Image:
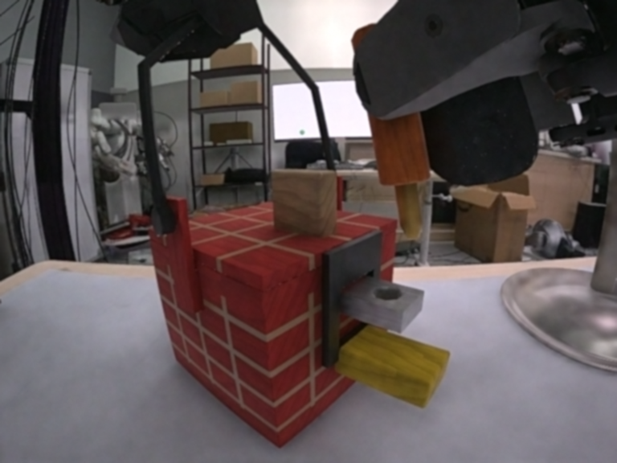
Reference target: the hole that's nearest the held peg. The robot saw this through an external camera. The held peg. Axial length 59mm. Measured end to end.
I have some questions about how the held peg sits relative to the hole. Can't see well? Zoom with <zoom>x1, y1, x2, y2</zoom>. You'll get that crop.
<zoom>290, 90, 510, 310</zoom>
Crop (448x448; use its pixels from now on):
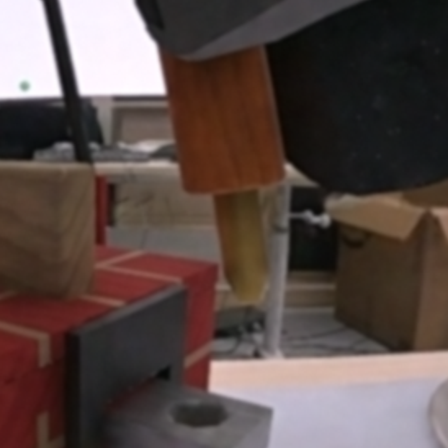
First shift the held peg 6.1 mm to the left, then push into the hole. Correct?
No. Swing the held peg's top 11° to the right and 4° toward the viewer, pivoting on its leading end. Then make that move, and slide it straight in.
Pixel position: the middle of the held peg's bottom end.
[250, 301]
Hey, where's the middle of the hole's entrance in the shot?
[197, 412]
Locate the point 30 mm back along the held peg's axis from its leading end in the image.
[216, 77]
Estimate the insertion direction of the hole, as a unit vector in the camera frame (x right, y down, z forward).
[0.02, 0.97, 0.26]
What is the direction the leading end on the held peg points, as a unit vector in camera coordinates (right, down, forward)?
[0.17, 0.98, 0.14]
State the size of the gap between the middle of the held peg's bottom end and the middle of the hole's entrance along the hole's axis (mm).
17.3 mm
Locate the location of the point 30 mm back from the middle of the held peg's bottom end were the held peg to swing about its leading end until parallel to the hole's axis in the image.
[258, 72]
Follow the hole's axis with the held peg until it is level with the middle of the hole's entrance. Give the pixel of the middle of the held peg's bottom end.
[239, 417]
